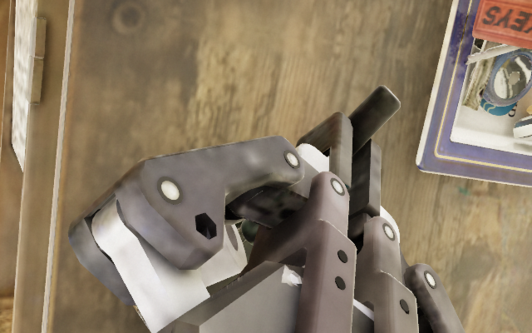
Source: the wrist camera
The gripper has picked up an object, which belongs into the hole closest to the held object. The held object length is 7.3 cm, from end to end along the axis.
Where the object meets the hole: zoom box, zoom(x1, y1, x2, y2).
zoom(190, 190, 290, 290)
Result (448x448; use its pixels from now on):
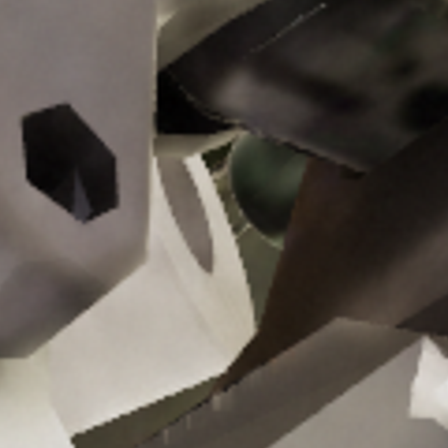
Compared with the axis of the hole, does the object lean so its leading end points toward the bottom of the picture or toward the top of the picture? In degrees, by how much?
down, 20 degrees
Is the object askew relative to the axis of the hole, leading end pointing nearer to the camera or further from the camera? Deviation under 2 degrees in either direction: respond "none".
further
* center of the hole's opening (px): (185, 200)
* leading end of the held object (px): (261, 207)
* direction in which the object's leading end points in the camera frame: [-0.67, 0.69, 0.27]
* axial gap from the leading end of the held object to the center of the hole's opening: 6.0 mm
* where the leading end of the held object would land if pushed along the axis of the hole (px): (194, 235)
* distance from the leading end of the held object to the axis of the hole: 3.5 mm
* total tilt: 24 degrees
